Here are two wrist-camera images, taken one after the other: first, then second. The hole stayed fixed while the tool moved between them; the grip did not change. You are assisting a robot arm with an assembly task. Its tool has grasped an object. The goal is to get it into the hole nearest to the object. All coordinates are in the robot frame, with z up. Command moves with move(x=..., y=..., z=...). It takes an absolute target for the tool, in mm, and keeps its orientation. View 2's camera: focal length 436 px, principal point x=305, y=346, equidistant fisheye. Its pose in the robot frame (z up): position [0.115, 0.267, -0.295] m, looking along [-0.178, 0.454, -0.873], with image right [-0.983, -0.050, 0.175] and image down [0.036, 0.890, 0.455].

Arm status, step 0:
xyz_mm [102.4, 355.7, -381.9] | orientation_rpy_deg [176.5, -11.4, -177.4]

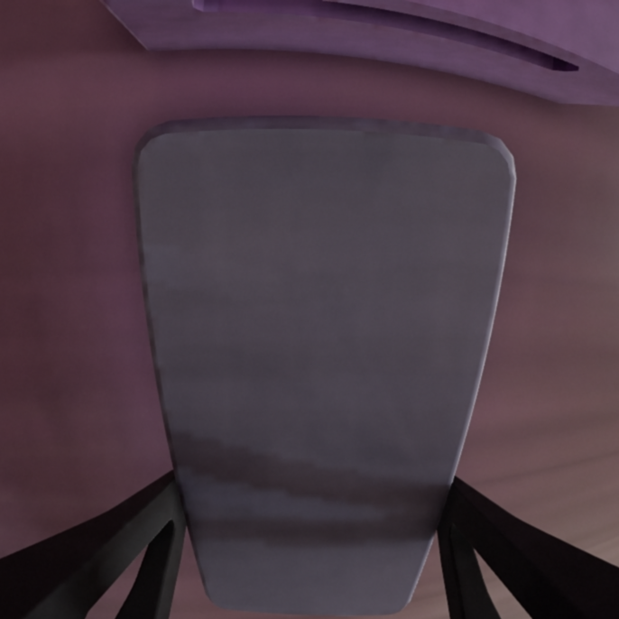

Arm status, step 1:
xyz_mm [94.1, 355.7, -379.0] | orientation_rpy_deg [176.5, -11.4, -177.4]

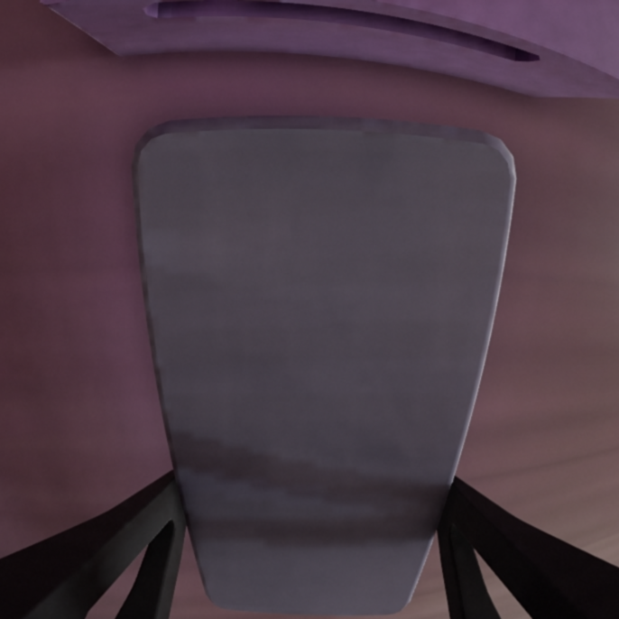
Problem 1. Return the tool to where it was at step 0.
move(x=102.4, y=355.7, z=-381.9)
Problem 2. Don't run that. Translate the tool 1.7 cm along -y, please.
move(x=94.1, y=338.7, z=-379.0)
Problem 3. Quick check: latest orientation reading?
[176.5, -11.4, -177.4]
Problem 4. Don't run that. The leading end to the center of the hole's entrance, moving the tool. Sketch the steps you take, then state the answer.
Now at [94.1, 355.7, -379.0]
Move by [-4.8, -18.6, 2.6]
x: 94.1 - 4.8 = 89.3
y: 355.7 - 18.6 = 337.1
z: -379.0 + 2.6 = -376.4
So: move(x=89.3, y=337.1, z=-376.4)
